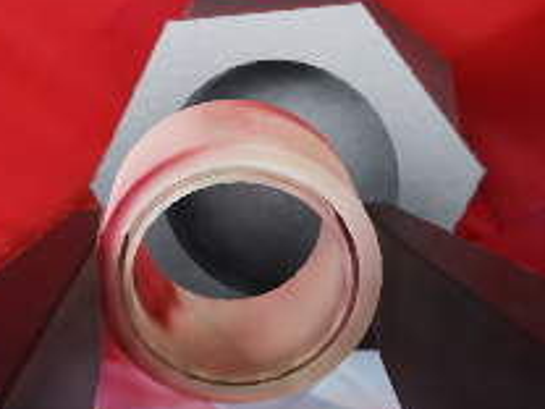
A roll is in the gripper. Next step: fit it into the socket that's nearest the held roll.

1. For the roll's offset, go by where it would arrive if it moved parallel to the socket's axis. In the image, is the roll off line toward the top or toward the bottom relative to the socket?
Toward the bottom

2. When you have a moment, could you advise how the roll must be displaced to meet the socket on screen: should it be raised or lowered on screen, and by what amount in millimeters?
Raised, 4.7 mm

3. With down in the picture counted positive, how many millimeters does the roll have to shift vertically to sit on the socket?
-4.7 mm

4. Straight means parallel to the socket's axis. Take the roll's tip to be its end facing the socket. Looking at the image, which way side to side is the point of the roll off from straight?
Left

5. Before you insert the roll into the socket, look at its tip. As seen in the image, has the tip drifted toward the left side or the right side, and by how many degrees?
The left side, 9 degrees

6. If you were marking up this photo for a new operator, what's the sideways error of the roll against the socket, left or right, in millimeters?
Left, 6.0 mm

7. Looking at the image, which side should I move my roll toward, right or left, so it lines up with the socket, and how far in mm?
Right, 6.0 mm

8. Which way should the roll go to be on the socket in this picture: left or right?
right

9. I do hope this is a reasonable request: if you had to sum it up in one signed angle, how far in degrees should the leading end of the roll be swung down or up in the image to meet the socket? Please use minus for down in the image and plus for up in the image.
-16°

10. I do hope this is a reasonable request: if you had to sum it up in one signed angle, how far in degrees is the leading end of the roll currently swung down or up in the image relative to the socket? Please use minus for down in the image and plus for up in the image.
+16°
